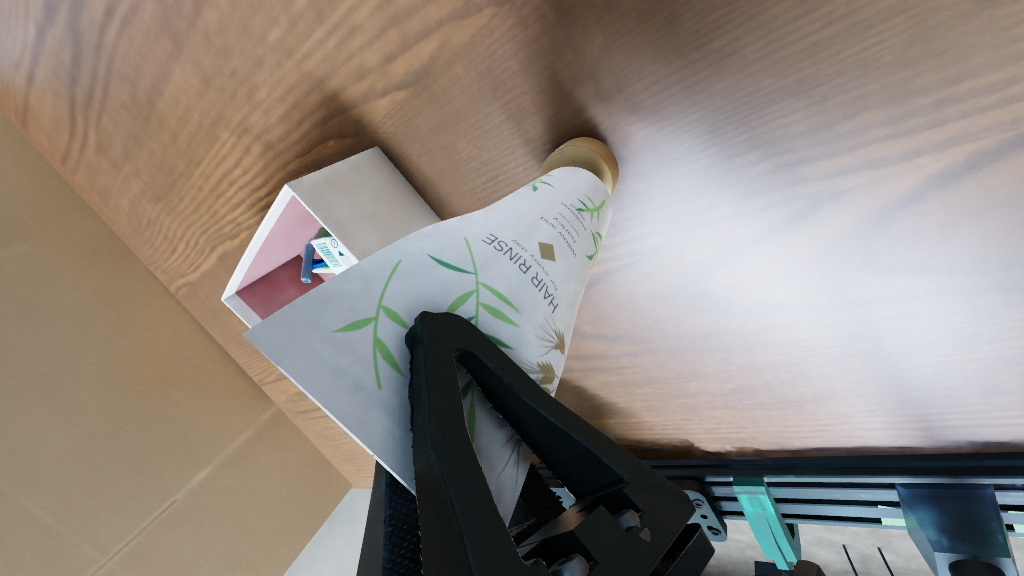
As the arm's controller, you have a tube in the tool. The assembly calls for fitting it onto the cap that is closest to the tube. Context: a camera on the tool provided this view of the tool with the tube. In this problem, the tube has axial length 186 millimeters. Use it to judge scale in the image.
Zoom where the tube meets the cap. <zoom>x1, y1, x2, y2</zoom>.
<zoom>370, 100, 720, 450</zoom>
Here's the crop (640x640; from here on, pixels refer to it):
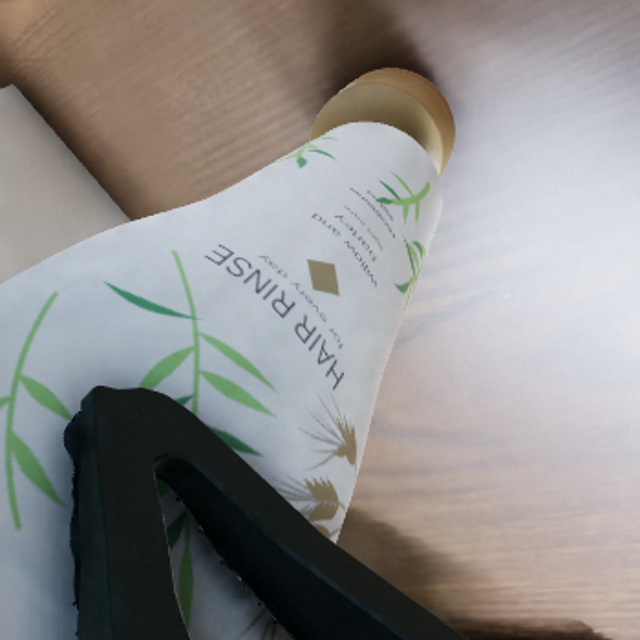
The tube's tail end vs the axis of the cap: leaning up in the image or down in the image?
Up
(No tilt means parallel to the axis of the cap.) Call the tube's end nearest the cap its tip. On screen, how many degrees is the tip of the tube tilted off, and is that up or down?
6°, down
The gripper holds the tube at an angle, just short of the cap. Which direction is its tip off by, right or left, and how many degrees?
Left, 3 degrees
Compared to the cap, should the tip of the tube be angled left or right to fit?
Right.
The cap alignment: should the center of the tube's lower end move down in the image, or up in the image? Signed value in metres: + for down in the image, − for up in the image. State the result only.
-0.0061
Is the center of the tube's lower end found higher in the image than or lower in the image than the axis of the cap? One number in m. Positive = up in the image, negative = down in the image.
-0.0061
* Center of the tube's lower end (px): (366, 198)
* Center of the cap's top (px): (373, 155)
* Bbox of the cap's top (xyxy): [308, 83, 442, 219]
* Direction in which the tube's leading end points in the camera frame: [0.35, -0.45, 0.82]
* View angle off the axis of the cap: 25°
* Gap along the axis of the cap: 0.0217 m
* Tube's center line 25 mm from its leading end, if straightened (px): (342, 229)
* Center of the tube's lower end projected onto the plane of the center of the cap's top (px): (384, 174)
